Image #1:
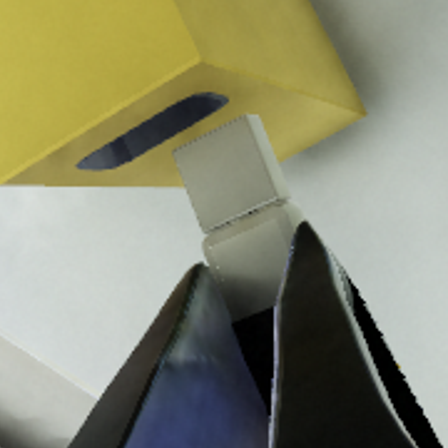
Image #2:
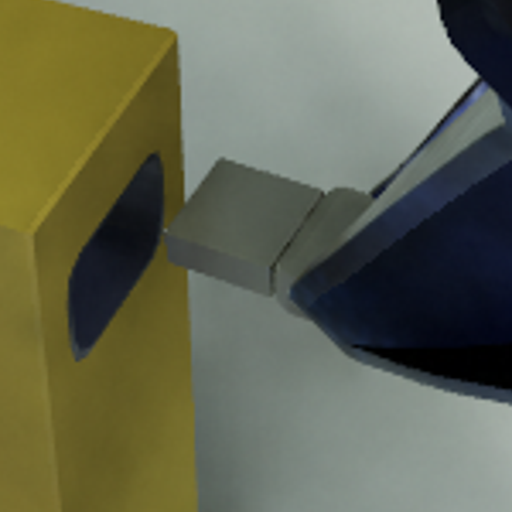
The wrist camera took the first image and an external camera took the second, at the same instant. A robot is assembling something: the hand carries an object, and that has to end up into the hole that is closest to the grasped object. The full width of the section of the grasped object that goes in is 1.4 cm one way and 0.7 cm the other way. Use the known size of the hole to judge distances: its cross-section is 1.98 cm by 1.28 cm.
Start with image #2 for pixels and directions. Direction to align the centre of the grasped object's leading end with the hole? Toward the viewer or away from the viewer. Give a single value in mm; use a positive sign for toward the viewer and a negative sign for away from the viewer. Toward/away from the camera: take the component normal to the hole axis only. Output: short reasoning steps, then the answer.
Image #2: leading end at (192, 208), hole at (117, 256)
Image #1: leading end at (214, 132), hole at (152, 133)
Let g be the gap along the axis, d the offset away from image #2's camera, and s the offset downward in image #2
s ≈ -6.6 mm
In image #2 it looks 5.9 mm out along the axis: 0.94 g + 0.35 d + 0.01 s = 5.9
In image #1 it looks 7.4 mm across the axis (right is positive): 0.91 d - 0.41 s = 7.4
Solving: g = 4.4 mm, d = 5.2 mm
=> 5.2

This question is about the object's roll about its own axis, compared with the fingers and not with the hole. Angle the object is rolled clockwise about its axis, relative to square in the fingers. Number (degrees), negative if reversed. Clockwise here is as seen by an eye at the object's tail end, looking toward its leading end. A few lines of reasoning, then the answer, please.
Across its leading end, its midline runs from (163, 247) to (220, 170)
Square in the fingers, that would run from (163, 247) to (220, 171)
So it's rolled about 1° anticlockwise
=> -1

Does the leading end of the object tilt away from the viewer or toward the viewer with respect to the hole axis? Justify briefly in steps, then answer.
If it were straight, the object would be seen about 71° from end-on
It's seen about 68° from end-on
Its tail end leans 71 - 68 = 3° toward the viewer, so its leading end points away from the viewer
=> Away

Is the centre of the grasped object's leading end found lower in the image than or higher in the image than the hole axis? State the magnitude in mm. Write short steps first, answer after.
Leading end at (192, 208), hole at (117, 256)
Gap along the axis ≈ 4.4 mm
Pushed straight in, it lands at (152, 197)
Its miss has a component of 65.7 px toward the top of the picture
Scale that way ≈ 9.92 px/mm
Offset = 65.7 / 9.92 = 6.6 mm
=> 6.6 mm higher
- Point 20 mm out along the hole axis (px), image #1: (214, 265)
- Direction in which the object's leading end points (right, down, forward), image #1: [-0.36, -0.92, 0.11]
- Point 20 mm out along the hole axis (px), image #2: (304, 310)
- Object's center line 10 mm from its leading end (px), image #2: (281, 238)
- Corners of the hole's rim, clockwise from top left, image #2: (157, 147), (162, 240), (77, 365), (69, 272)
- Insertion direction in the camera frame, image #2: [-0.87, -0.28, 0.41]
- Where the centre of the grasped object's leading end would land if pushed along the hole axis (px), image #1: (200, 103)

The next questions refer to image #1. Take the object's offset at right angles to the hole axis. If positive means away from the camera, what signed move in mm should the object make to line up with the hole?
+3.7 mm

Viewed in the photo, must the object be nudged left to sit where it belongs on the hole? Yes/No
Yes

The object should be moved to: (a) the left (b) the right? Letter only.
a
